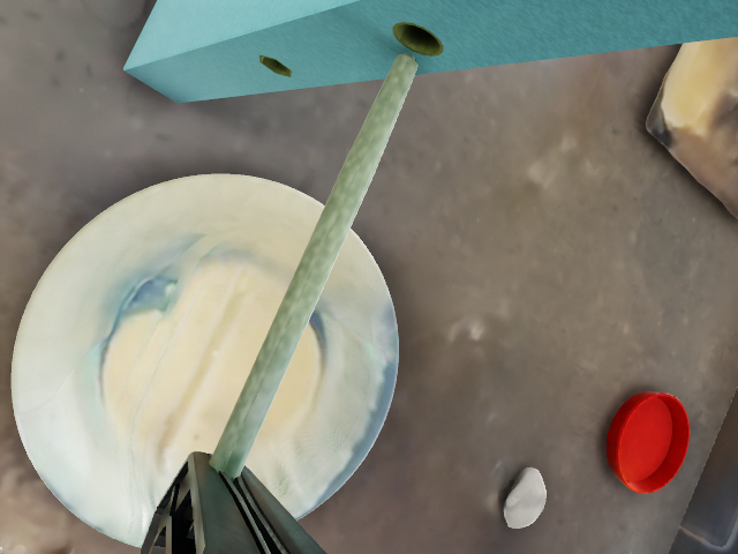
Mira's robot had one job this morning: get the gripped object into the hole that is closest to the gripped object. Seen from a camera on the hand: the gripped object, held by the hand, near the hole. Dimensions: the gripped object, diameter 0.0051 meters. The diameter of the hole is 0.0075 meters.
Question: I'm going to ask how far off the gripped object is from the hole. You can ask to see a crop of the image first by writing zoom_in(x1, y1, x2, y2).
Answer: zoom_in(270, 0, 500, 230)
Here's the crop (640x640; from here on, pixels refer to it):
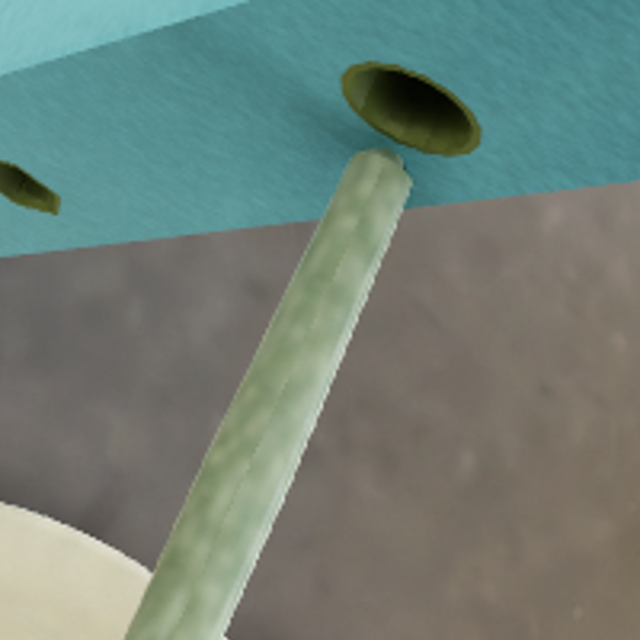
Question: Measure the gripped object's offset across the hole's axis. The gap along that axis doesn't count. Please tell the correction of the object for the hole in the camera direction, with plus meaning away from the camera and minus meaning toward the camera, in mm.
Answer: -6 mm
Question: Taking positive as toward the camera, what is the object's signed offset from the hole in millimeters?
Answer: -6 mm
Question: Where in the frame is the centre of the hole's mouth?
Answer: [410, 110]
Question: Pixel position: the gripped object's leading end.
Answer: [388, 156]
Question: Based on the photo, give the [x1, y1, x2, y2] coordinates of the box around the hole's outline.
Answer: [349, 67, 472, 151]
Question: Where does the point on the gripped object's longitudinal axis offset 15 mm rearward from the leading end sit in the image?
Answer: [287, 382]
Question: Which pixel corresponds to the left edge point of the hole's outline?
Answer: [349, 80]
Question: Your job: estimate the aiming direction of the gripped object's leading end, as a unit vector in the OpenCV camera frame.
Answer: [0.40, -0.91, 0.08]
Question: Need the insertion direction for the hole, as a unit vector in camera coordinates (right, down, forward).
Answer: [0.40, -0.91, 0.09]
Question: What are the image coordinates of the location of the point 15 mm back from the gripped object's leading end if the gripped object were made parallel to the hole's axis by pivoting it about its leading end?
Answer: [287, 381]
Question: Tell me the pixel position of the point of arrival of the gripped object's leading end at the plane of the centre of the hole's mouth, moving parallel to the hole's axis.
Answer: [389, 153]
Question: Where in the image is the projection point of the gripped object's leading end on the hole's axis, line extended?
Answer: [408, 114]
